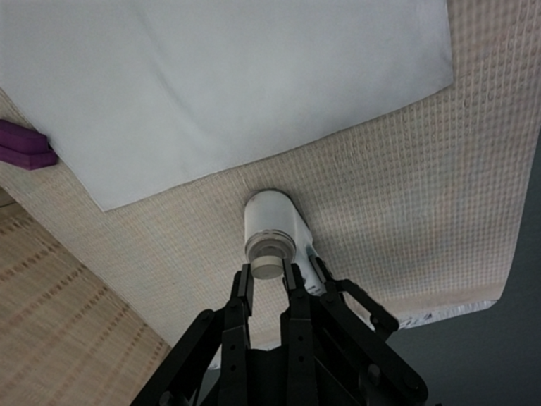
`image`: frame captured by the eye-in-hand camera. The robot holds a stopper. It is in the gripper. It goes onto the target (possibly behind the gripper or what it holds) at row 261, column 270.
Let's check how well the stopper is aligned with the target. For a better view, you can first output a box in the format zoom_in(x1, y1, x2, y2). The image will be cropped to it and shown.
zoom_in(210, 220, 310, 320)
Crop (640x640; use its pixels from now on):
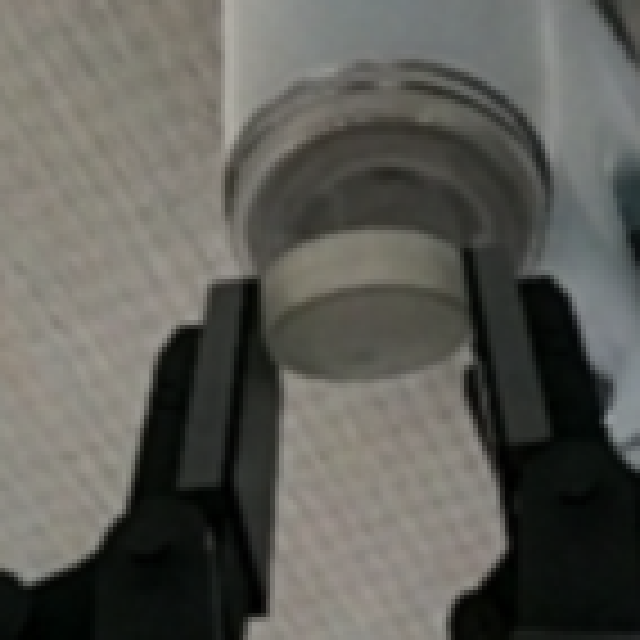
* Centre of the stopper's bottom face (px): (365, 282)
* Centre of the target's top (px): (388, 265)
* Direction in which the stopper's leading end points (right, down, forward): [-0.10, -0.69, 0.72]
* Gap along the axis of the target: 12.6 mm
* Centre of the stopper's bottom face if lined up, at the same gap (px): (388, 325)
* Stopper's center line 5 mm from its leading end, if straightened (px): (364, 308)
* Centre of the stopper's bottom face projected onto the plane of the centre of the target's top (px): (366, 224)

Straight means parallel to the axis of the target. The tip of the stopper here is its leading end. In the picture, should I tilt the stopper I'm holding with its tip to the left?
No

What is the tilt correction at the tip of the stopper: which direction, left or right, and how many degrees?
Right, 6°

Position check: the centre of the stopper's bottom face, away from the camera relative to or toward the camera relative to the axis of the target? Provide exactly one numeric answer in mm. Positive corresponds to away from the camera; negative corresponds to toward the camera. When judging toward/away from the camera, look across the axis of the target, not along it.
-8.3

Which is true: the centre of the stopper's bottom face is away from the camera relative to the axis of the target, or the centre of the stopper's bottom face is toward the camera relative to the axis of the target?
Toward

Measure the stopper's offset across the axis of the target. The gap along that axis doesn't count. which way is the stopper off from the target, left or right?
left

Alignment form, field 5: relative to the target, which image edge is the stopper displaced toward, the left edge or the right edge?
Left edge

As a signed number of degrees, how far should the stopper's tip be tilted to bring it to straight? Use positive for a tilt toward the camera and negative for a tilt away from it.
-19°

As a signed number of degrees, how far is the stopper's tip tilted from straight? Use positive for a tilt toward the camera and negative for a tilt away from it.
+19°
